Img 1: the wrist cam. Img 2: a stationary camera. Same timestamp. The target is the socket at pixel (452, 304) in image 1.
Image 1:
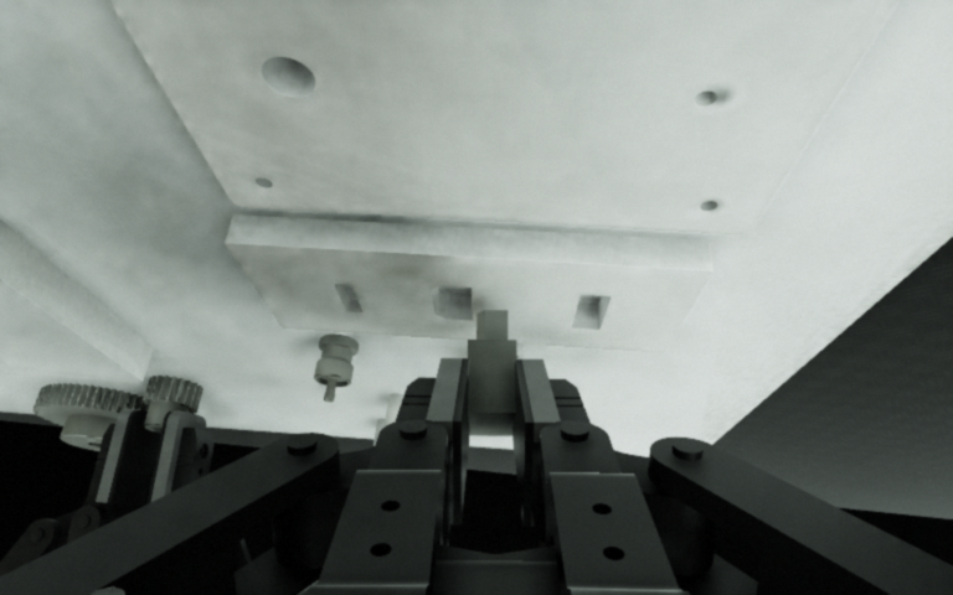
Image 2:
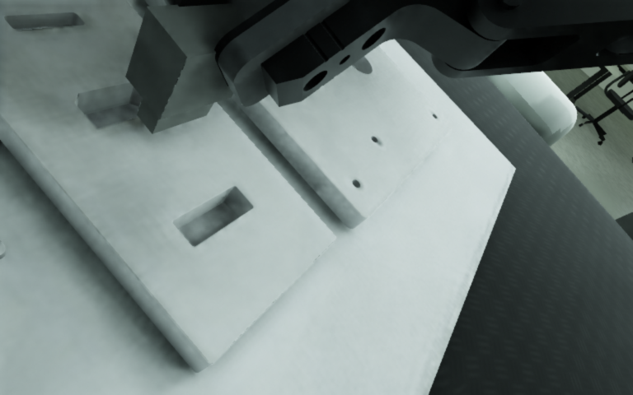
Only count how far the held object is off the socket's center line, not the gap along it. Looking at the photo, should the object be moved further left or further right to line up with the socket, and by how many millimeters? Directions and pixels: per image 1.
Further left, 11 mm

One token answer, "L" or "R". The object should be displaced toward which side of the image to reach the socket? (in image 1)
L

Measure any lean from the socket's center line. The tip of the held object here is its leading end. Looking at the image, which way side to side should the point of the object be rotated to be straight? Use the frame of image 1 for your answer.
Right

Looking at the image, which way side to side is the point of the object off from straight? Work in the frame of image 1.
Left

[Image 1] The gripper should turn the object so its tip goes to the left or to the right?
So the tip goes to the right.

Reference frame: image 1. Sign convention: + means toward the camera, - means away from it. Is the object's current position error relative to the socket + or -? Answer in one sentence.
The error is +.

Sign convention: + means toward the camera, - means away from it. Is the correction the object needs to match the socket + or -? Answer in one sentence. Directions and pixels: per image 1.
The correction is -.
